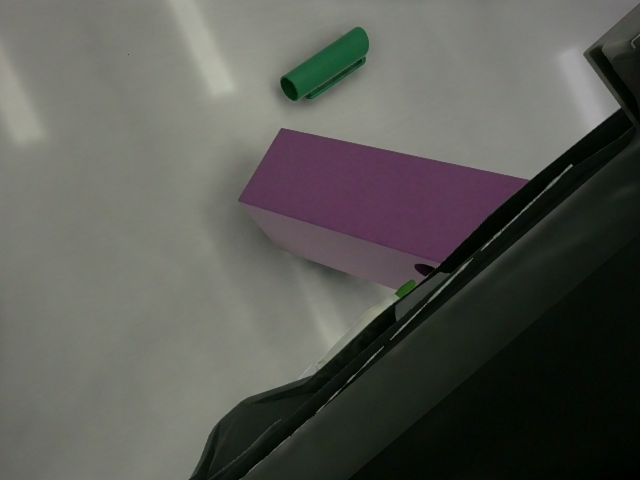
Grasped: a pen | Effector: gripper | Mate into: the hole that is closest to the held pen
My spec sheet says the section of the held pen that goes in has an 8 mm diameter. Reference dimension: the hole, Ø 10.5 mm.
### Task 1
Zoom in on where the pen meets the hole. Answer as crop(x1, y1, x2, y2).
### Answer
crop(380, 220, 480, 320)
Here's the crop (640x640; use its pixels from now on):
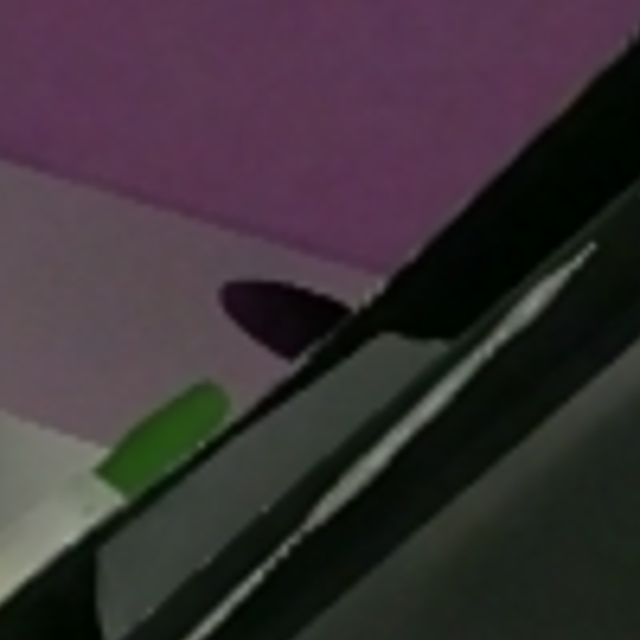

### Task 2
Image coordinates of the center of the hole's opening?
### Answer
x=327, y=339

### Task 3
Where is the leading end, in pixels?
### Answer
x=221, y=387

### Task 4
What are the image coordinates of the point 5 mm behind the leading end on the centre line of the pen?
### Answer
x=146, y=469

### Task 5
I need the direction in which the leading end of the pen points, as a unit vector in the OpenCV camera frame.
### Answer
[0.69, -0.69, 0.24]

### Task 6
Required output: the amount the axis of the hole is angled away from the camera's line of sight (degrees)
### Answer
71

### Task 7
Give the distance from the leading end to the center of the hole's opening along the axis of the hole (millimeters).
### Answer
6

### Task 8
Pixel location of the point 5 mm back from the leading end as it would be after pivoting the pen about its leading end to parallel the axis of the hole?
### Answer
x=175, y=488

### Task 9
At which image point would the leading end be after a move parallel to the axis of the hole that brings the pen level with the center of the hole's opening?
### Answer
x=274, y=273

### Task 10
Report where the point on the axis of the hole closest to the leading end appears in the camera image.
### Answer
x=276, y=451

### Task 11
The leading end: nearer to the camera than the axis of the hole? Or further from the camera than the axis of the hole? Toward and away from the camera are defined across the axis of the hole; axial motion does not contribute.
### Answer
Nearer

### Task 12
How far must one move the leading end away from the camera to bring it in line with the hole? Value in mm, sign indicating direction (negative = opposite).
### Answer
5

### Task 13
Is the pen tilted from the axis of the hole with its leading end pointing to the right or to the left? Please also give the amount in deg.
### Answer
17 deg right

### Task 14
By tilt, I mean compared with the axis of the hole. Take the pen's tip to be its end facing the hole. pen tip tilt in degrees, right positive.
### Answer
17

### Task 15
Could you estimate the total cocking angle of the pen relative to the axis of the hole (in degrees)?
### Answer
17
